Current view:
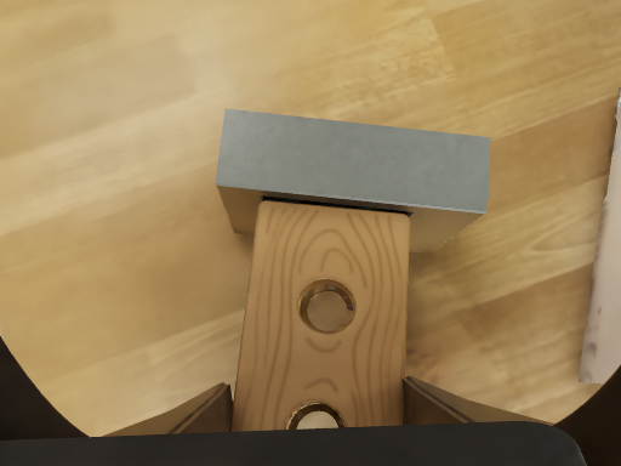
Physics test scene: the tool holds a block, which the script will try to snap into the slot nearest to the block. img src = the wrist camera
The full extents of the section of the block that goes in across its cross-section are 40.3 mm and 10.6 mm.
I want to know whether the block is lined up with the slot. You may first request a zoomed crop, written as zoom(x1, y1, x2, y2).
zoom(180, 116, 530, 466)
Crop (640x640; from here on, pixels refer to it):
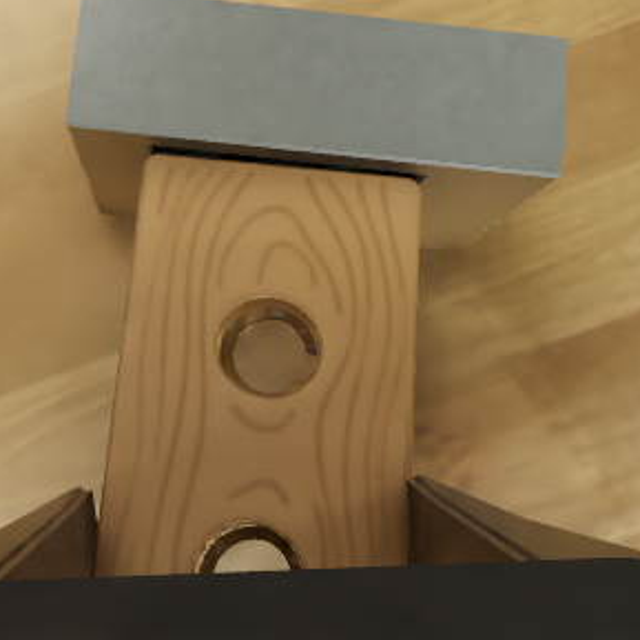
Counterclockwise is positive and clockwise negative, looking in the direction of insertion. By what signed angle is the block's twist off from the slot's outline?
+4°
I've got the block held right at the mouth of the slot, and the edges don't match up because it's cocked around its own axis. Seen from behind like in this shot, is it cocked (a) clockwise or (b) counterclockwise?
b
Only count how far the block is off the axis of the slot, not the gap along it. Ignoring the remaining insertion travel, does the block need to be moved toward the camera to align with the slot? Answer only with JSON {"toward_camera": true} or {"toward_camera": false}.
{"toward_camera": false}
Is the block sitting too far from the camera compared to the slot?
No
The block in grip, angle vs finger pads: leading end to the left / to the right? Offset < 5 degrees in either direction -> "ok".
Right
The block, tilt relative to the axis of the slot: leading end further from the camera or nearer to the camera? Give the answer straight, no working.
Further
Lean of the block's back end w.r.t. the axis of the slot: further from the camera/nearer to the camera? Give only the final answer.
Nearer
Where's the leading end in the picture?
(281, 170)
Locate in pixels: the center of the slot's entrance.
(285, 168)
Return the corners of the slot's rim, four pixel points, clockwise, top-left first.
(148, 144), (428, 174), (413, 191), (151, 163)
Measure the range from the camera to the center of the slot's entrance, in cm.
17.5 cm
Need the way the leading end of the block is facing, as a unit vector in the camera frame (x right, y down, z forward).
[0.09, -0.94, 0.33]
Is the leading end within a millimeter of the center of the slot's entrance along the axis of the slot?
Yes
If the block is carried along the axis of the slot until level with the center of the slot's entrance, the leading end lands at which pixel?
(282, 164)
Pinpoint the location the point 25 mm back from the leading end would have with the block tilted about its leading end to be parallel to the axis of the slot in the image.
(266, 339)
